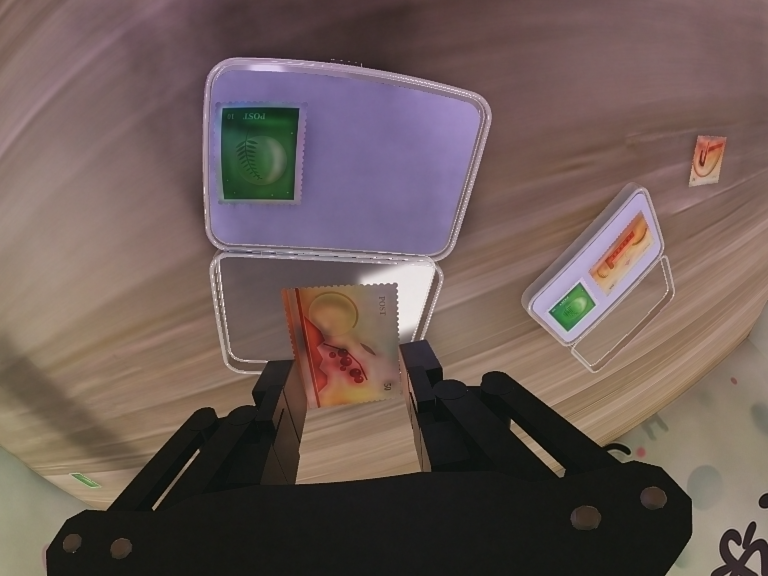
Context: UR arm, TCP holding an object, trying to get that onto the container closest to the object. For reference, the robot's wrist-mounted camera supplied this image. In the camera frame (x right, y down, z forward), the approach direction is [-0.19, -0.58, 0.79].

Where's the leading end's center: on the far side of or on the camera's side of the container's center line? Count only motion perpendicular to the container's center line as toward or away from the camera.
Far side

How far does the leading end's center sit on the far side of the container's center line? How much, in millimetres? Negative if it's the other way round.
13.9

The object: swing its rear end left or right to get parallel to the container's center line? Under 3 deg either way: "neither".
Right

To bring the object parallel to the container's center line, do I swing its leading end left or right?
Left

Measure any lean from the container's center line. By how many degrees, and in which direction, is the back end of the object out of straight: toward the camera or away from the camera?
13°, toward the camera

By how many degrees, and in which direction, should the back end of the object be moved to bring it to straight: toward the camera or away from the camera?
13°, away from the camera

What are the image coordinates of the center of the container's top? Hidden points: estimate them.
(332, 255)

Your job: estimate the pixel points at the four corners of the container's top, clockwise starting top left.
(207, 53), (498, 95), (410, 374), (226, 373)

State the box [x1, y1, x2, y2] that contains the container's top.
[207, 53, 498, 374]

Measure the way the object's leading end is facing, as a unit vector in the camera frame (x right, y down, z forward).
[-0.09, -0.40, 0.91]

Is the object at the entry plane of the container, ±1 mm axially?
No

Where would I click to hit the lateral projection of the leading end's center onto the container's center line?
(340, 312)

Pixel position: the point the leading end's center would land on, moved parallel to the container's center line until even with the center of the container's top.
(337, 290)

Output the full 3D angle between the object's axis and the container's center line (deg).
14
